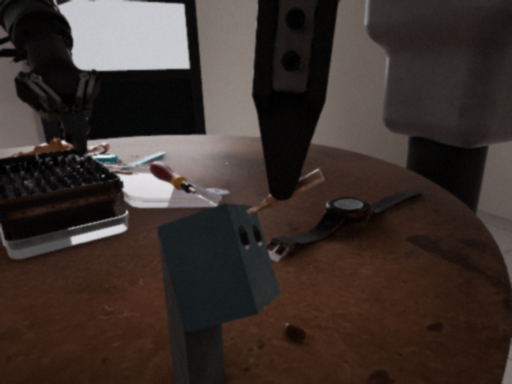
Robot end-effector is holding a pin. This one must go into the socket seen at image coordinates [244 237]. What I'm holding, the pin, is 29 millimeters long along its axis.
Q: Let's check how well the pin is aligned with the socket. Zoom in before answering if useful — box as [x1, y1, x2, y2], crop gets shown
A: [170, 150, 310, 290]
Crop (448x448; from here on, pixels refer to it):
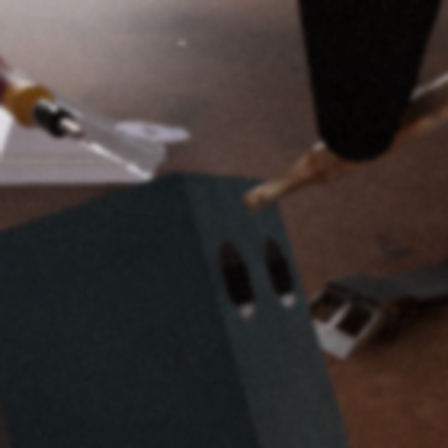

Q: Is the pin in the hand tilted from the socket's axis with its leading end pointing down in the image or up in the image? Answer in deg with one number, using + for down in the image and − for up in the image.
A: 9

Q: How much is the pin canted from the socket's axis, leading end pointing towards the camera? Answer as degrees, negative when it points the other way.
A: -3

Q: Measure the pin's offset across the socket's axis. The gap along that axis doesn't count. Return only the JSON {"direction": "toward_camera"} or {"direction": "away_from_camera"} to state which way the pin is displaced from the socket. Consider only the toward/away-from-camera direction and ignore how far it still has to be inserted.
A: {"direction": "toward_camera"}

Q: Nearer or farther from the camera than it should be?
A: nearer

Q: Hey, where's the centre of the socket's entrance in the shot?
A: x=237, y=279

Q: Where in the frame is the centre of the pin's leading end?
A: x=248, y=204

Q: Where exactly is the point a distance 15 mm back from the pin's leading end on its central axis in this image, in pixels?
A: x=368, y=140

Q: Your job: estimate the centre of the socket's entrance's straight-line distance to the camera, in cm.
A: 13.4 cm

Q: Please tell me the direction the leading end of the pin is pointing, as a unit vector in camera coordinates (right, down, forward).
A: [-0.84, 0.46, 0.29]

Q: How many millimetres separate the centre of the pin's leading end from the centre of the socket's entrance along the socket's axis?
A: 5 mm

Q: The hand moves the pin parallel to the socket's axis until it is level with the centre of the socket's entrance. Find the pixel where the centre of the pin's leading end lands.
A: x=210, y=216

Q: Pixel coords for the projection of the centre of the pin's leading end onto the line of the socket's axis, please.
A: x=275, y=267

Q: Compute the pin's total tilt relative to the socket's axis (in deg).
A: 9
